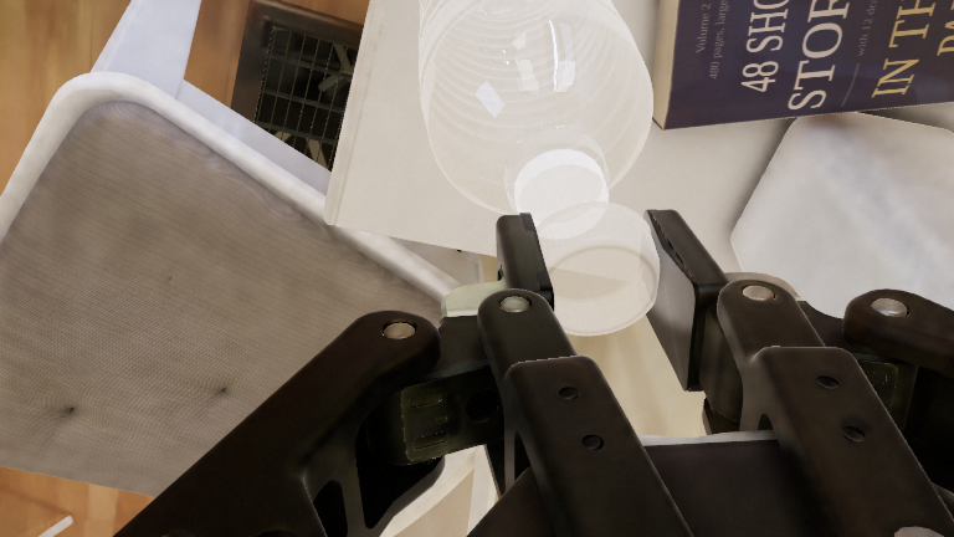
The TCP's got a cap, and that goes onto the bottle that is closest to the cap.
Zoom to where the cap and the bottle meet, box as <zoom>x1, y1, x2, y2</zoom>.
<zoom>450, 20, 750, 320</zoom>
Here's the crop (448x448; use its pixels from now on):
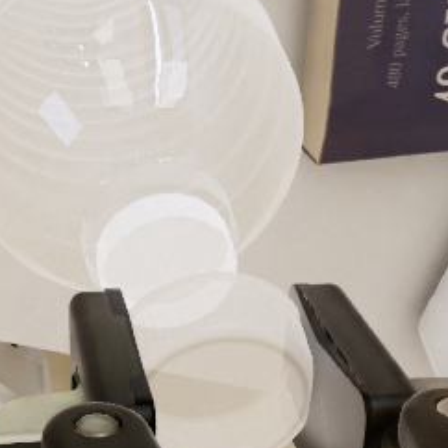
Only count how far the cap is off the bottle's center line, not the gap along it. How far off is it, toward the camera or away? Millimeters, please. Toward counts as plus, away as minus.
+3.6 mm
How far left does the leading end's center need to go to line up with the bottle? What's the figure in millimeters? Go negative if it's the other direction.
2.2
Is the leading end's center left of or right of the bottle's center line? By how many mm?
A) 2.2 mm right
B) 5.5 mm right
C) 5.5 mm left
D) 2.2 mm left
A
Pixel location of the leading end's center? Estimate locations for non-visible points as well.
(206, 351)
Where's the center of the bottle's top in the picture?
(169, 274)
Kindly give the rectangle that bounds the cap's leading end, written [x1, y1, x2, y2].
[108, 270, 304, 423]
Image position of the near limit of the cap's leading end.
(185, 275)
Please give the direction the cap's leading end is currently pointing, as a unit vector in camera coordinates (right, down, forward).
[-0.06, -0.65, 0.75]
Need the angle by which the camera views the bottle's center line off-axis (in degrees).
37°
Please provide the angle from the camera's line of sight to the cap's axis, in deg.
42°
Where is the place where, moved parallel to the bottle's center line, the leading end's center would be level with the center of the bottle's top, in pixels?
(178, 252)
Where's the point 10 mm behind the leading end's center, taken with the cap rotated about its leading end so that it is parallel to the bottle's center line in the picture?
(219, 399)
